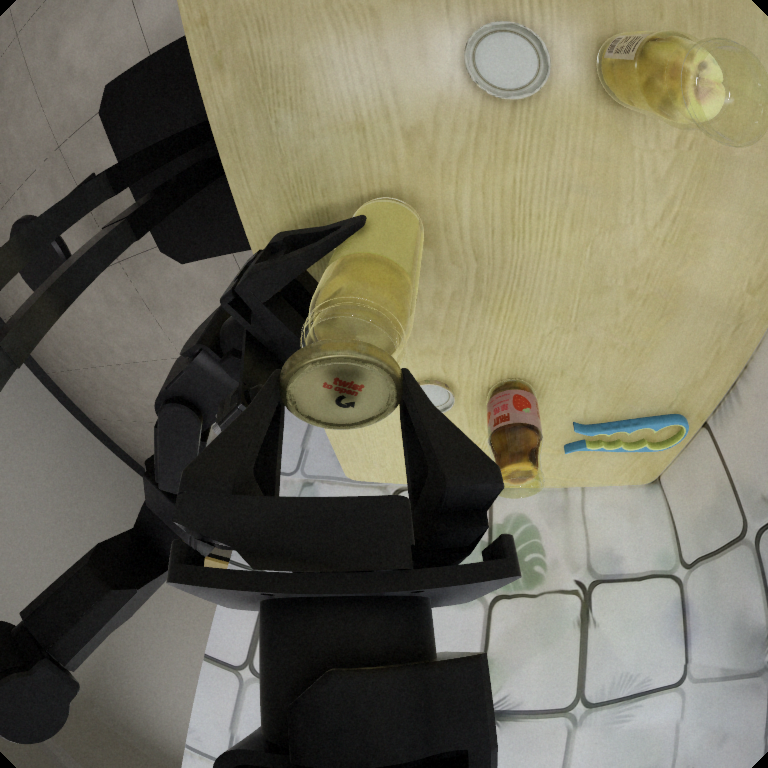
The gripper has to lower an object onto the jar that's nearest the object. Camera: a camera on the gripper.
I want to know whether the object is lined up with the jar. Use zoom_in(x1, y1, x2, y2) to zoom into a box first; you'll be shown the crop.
zoom_in(280, 280, 470, 470)
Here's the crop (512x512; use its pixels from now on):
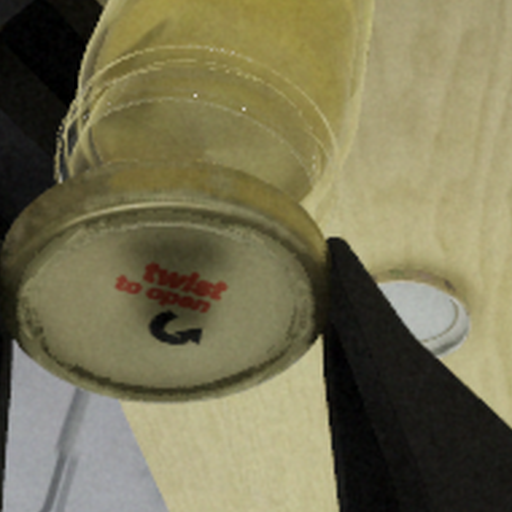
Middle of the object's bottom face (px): (165, 277)
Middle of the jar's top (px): (189, 201)
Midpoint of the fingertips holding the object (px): (165, 263)
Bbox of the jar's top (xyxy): [54, 90, 330, 293]
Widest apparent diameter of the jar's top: 282 px
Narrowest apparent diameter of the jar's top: 194 px
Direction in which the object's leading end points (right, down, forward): [-0.07, -0.76, 0.64]
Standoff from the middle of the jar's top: 16.3 mm
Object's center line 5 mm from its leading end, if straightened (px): (159, 300)
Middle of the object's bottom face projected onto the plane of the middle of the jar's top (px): (184, 209)
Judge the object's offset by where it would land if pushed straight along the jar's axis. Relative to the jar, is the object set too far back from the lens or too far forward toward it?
Too far back from the lens, 2.5 mm.
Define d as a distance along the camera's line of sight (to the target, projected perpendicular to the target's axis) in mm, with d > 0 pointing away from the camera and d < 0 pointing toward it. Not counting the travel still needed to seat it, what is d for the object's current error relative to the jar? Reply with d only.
2.5
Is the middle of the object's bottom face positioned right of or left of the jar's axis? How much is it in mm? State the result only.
Left, 0.3 mm
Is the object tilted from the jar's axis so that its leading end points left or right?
Left
